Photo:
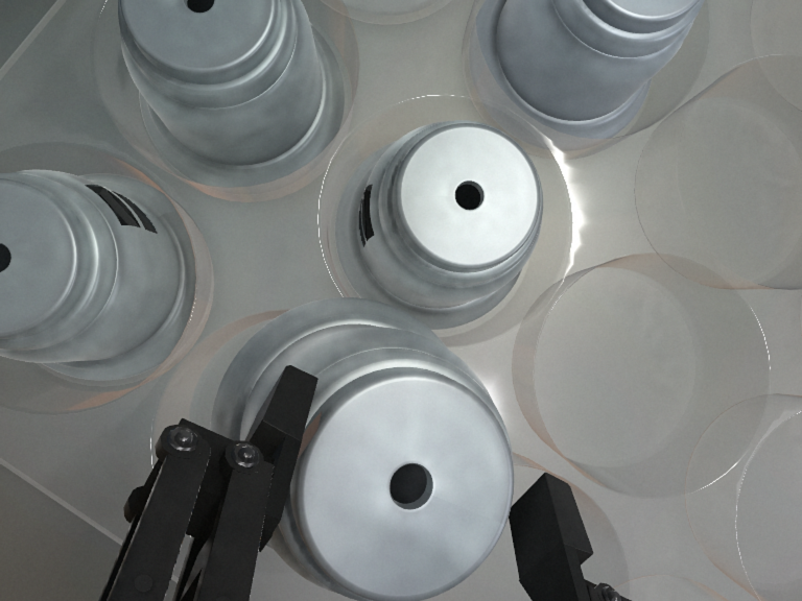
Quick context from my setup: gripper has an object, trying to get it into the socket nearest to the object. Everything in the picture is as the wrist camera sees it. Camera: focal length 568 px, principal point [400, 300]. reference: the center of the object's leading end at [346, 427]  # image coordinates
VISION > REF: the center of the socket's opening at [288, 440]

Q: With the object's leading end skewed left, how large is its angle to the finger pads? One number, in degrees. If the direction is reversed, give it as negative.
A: 0
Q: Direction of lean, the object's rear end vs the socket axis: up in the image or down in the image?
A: Up
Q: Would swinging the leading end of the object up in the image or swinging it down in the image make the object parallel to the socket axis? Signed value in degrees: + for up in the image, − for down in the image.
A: 2
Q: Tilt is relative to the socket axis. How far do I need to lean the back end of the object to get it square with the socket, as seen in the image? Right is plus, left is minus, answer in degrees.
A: -10°
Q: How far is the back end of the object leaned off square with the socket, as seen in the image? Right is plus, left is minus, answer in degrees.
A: 10°
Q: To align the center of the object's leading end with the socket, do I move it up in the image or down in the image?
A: Down
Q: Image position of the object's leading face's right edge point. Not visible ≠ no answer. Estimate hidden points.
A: [468, 421]
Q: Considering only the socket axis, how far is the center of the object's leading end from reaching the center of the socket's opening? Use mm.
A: Hard to tell when looking along the axis: probably 1 to 25 mm. A look from the side would settle it.
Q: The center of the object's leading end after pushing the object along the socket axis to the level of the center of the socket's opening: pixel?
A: [346, 417]
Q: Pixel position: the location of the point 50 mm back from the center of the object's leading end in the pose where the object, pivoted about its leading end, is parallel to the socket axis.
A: [346, 463]
